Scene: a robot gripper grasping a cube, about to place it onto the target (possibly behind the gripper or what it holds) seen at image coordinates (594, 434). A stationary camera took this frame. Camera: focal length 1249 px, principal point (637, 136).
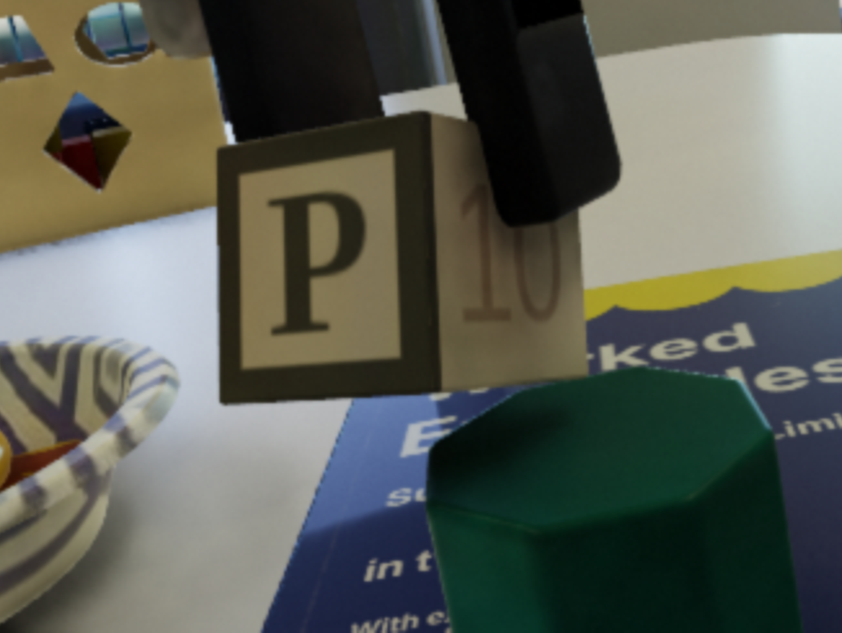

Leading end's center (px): (412, 391)
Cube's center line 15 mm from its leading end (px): (408, 259)
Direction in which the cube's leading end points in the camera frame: [0.07, 0.98, -0.17]
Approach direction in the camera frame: [0.15, 0.97, 0.21]
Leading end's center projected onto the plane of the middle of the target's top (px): (425, 453)
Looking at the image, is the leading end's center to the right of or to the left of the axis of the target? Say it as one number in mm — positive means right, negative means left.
-19
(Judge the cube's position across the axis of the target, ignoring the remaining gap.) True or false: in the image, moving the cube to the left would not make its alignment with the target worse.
False
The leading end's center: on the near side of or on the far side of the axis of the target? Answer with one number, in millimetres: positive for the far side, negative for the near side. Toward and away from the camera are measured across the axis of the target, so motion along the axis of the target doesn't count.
5
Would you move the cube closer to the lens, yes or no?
Yes
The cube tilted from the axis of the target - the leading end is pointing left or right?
Left
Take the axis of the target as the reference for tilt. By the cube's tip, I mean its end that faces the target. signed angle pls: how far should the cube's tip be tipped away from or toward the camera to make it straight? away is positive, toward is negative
+21°
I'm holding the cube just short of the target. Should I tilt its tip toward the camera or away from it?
Away from the camera.
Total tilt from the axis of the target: 22°
